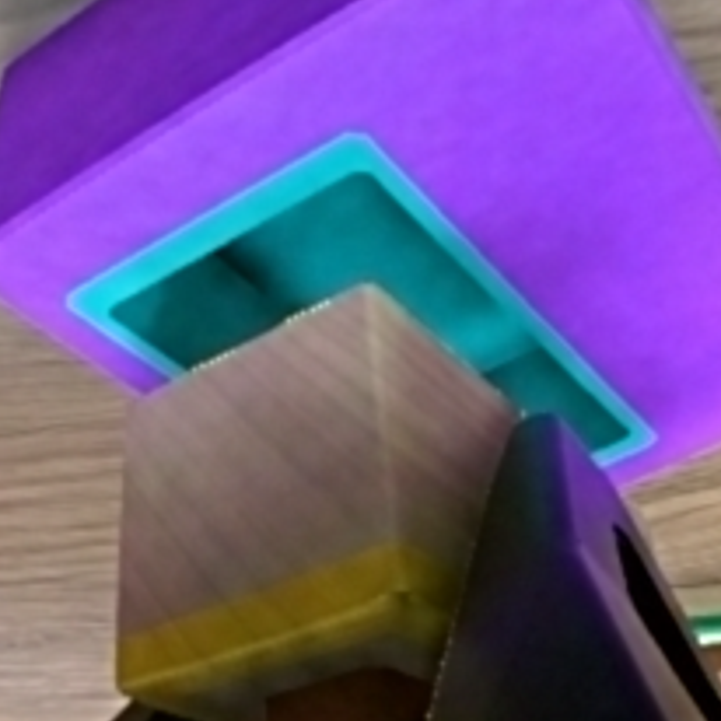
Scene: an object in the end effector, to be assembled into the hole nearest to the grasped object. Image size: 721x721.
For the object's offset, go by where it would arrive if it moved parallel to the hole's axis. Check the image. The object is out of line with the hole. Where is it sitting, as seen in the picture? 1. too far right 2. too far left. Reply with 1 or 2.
1
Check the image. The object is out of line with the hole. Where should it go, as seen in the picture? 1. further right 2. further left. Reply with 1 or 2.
2
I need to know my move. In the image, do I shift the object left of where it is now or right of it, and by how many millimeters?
Left of it, 0.7 mm
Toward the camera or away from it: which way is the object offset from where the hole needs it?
Toward
